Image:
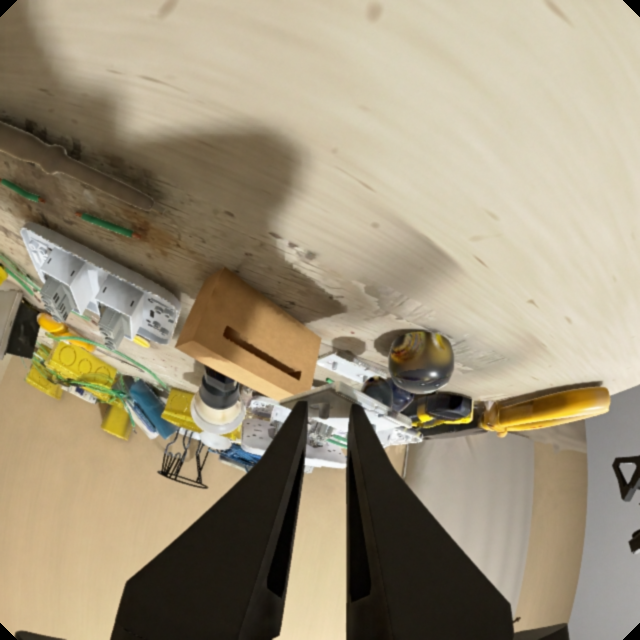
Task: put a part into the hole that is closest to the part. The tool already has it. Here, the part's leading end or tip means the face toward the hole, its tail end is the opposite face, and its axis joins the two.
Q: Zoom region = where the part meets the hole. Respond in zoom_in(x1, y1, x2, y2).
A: zoom_in(140, 280, 410, 550)
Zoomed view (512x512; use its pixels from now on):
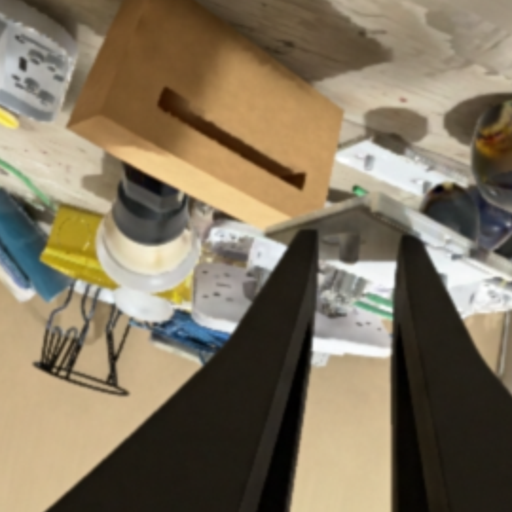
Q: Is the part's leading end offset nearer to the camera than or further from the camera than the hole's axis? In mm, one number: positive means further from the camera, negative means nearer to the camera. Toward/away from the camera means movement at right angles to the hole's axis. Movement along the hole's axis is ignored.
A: 0
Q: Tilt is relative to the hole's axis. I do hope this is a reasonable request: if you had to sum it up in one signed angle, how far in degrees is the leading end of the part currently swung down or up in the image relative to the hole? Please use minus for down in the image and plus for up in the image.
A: -9°
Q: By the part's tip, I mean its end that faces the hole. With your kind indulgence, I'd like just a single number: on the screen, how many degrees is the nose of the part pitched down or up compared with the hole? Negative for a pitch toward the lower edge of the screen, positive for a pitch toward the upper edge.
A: -9°
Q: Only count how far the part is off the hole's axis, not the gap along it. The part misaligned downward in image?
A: Yes
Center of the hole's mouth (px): (238, 143)
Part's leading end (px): (344, 266)
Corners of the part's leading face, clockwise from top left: (264, 228), (408, 287), (408, 295), (263, 237)
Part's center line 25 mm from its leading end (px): (449, 241)
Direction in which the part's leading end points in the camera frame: [-0.73, 0.37, 0.58]
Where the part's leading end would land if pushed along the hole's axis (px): (250, 265)
